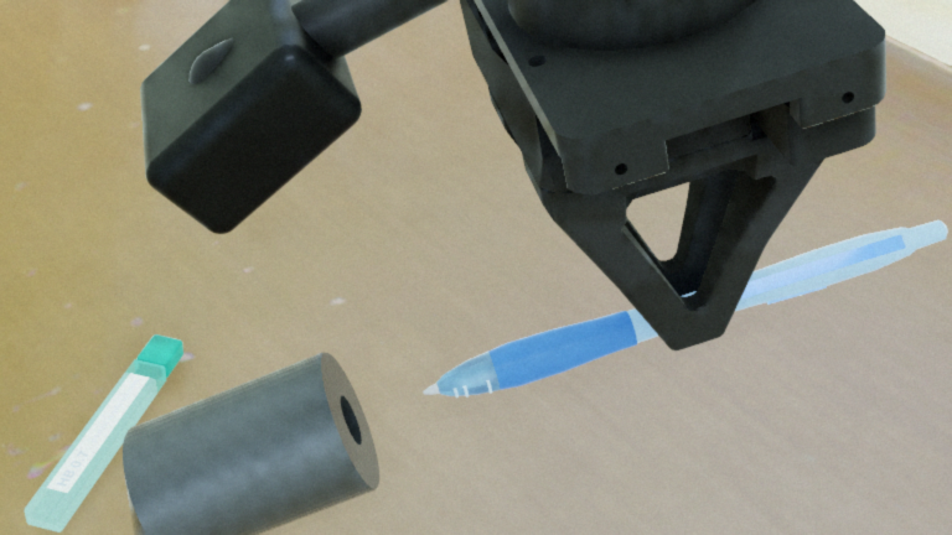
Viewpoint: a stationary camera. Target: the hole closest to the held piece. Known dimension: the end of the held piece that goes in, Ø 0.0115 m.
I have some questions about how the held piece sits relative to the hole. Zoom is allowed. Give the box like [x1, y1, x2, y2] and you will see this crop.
[300, 220, 580, 500]
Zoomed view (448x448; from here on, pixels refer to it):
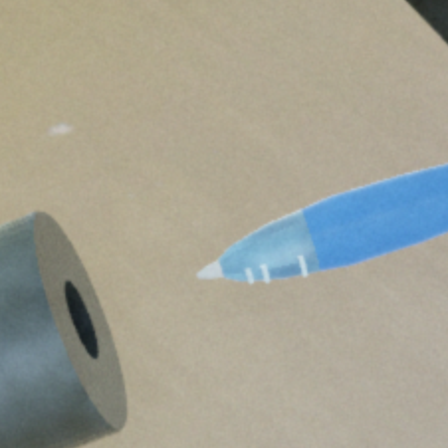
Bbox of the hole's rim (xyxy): [64, 280, 98, 359]
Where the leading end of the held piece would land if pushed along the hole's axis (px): (89, 317)
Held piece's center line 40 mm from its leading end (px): (435, 201)

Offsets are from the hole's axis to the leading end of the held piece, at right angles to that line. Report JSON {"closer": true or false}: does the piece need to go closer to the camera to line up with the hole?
{"closer": true}

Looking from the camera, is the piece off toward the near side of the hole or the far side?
Far side
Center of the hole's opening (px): (81, 319)
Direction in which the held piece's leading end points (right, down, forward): [-0.95, 0.29, -0.06]

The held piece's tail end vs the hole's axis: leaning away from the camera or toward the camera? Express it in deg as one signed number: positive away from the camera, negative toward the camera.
9
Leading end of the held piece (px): (197, 276)

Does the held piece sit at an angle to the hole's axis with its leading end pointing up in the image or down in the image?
Up

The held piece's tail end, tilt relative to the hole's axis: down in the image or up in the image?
Down
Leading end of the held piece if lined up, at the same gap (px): (190, 277)
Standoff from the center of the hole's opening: 18.6 mm
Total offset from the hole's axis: 6.4 mm
